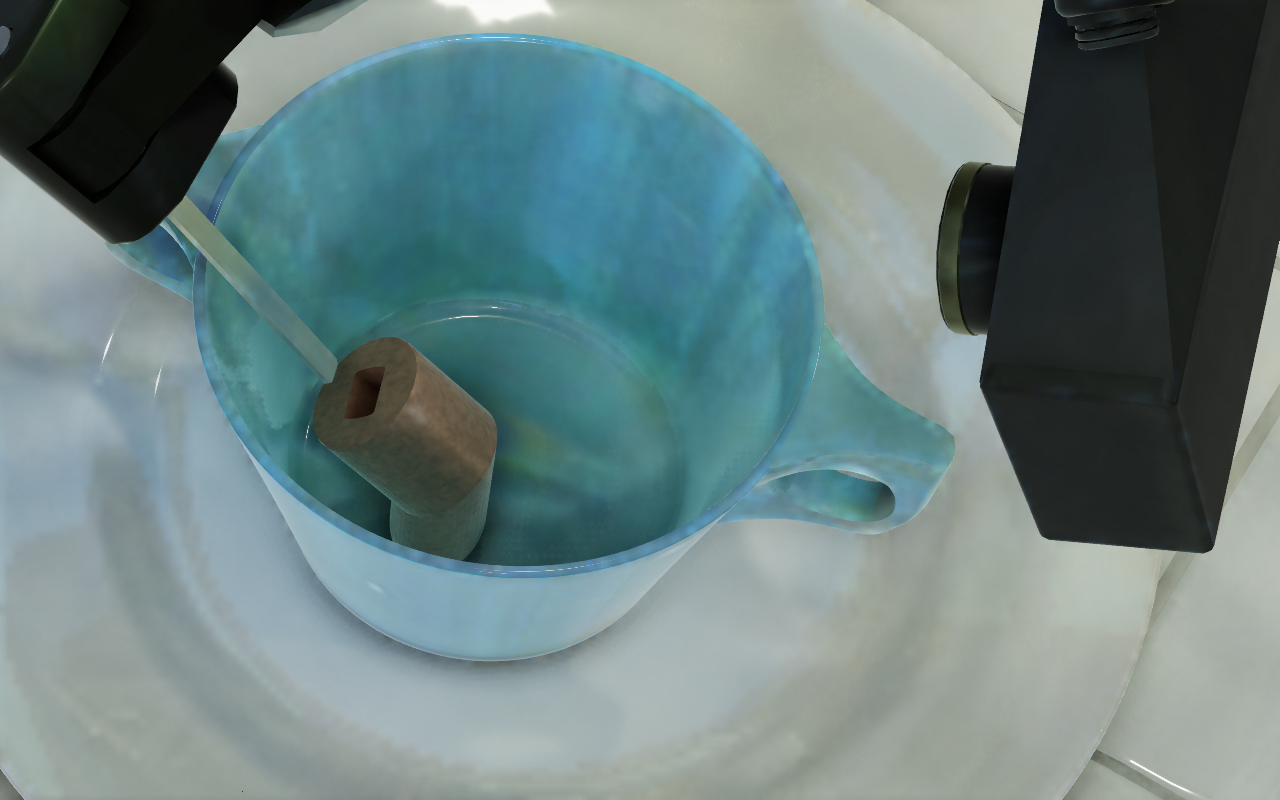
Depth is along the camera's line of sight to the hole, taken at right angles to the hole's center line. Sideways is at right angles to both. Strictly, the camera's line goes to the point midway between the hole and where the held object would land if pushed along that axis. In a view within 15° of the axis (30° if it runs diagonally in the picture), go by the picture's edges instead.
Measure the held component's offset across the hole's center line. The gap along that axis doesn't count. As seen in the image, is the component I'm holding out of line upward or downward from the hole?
downward
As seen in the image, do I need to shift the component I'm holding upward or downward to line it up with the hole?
upward
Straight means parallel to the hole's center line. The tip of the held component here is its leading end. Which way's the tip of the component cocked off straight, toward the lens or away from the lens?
Away
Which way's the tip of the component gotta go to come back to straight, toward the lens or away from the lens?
Toward
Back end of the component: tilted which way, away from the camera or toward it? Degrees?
Toward the camera, 8°
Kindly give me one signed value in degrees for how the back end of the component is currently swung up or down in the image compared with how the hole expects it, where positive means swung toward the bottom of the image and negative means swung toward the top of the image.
-5°
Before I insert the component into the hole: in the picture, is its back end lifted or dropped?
Lifted
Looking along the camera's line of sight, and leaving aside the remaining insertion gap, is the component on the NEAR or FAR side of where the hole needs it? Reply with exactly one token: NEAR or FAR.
FAR
